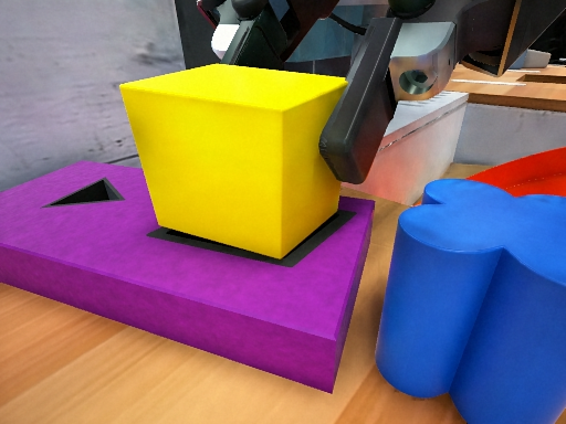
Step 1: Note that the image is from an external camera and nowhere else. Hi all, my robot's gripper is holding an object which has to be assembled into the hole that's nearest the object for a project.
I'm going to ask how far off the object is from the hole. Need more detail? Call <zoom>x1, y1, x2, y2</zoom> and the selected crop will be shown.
<zoom>60, 20, 400, 360</zoom>
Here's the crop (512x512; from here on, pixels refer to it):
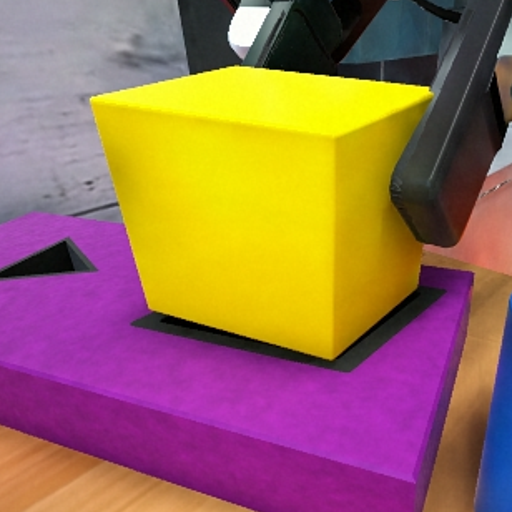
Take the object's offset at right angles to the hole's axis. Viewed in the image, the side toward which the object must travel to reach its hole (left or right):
Right
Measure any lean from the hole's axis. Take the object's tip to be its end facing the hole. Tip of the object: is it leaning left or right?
Left.
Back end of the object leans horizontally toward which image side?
Right
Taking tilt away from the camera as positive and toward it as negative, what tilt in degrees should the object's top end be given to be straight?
+7°
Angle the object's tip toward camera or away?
toward
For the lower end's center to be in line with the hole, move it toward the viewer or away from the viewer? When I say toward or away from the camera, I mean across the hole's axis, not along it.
away
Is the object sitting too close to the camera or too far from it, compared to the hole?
Too close
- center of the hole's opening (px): x=294, y=306
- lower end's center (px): x=288, y=298
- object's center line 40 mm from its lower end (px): x=277, y=95
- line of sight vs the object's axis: 52°
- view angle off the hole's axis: 59°
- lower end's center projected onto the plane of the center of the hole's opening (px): x=289, y=315
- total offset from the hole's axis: 3.8 mm
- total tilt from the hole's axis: 8°
